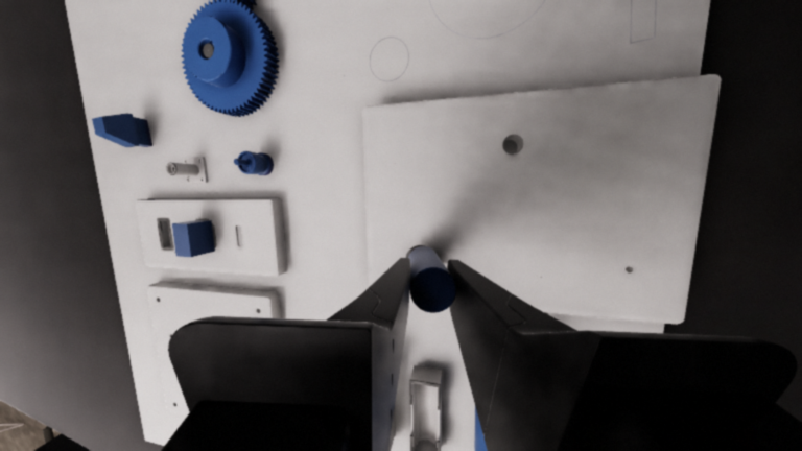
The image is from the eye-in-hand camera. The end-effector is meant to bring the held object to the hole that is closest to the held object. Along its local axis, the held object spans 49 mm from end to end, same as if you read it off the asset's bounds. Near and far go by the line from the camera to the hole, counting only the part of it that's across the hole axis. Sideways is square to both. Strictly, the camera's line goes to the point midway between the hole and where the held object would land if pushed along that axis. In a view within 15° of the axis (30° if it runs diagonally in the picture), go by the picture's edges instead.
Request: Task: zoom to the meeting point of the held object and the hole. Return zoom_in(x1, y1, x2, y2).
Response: zoom_in(350, 210, 460, 320)
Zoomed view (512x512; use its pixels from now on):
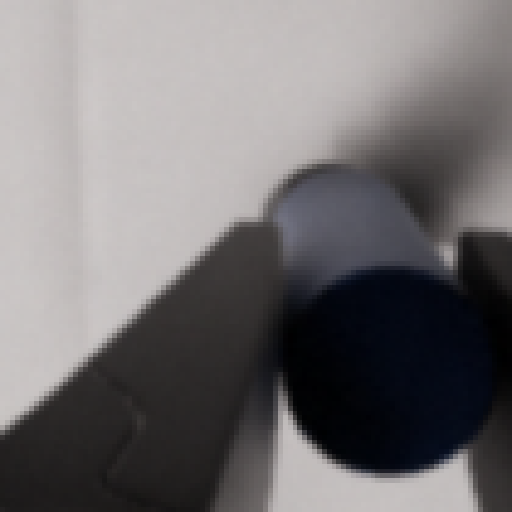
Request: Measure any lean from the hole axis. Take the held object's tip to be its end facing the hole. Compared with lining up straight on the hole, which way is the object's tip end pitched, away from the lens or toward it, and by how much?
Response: Away from the lens, 10°
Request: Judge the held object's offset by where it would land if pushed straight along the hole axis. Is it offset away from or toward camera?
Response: Toward
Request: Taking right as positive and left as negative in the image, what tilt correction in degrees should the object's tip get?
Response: 9°
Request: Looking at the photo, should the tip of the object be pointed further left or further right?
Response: It should be pointed further right.
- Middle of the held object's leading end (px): (342, 236)
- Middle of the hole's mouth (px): (332, 234)
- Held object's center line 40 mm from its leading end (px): (381, 337)
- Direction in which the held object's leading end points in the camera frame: [0.01, -0.07, 1.00]
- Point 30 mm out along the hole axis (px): (281, 323)
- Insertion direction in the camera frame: [0.23, -0.15, 0.96]
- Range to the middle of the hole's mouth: 14.2 cm
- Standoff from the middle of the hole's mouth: 2.6 mm
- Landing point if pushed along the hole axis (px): (345, 230)
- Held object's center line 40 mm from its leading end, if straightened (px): (268, 370)
